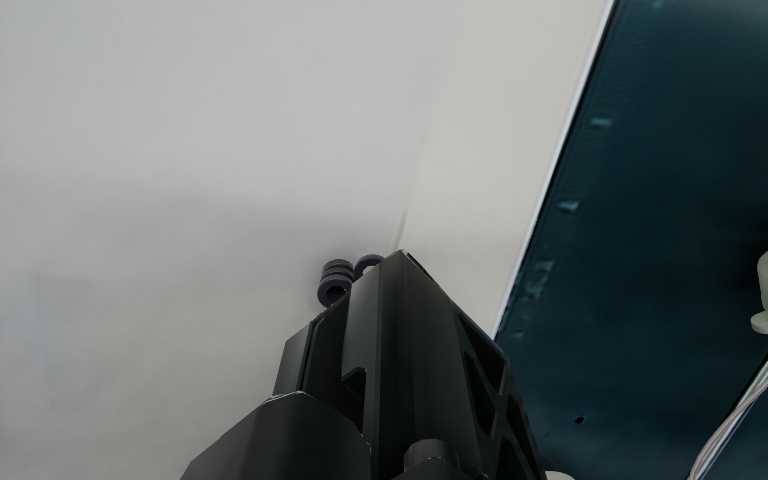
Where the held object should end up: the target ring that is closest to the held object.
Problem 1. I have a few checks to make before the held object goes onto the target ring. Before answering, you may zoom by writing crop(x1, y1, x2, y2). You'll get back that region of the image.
crop(280, 150, 450, 320)
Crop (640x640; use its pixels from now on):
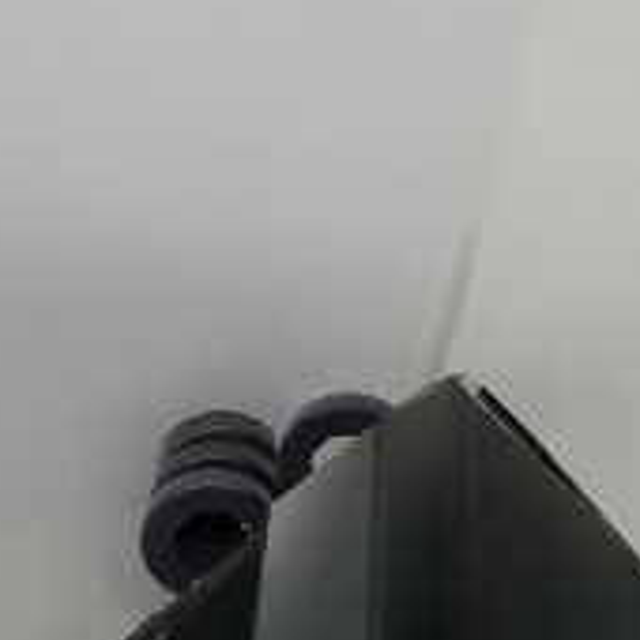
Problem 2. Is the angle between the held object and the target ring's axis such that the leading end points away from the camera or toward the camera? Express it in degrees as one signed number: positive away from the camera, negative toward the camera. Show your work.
If it were straight, the held object would be seen about 30° from end-on
It's seen about 29° from end-on
Its rear end leans 30 - 29 = 1° toward the camera, so its leading end points away from the camera
Final answer: 1
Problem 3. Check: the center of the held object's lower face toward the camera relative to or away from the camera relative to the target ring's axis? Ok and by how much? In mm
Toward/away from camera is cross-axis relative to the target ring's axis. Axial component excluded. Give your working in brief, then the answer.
Leading end at (349, 456), target ring at (212, 545)
Gap along the axis ≈ 2.1 mm
Pushed straight on, it lands at (347, 439)
Its miss has a component of 92.5 px toward the camera
Scale that way ≈ 13.1 px/mm
Offset = 92.5 / 13.1 = 7.1 mm
Final answer: toward, 7.1 mm
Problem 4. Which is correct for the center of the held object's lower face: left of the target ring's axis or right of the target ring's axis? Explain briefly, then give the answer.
Leading end at (349, 456), target ring at (212, 545)
Gap along the axis ≈ 2.1 mm
Pushed straight on, it lands at (347, 439)
Its miss has a component of 143.8 px right
Scale that way ≈ 15.32 px/mm
Offset = 143.8 / 15.32 = 9.4 mm
Final answer: right
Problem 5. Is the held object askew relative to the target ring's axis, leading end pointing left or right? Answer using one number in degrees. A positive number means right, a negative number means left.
5
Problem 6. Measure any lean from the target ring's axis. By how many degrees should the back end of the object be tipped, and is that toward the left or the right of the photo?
5°, toward the right.
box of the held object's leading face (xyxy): [275, 389, 424, 520]
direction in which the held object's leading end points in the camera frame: [0.00, -0.43, 0.90]
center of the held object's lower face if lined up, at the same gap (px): (212, 562)
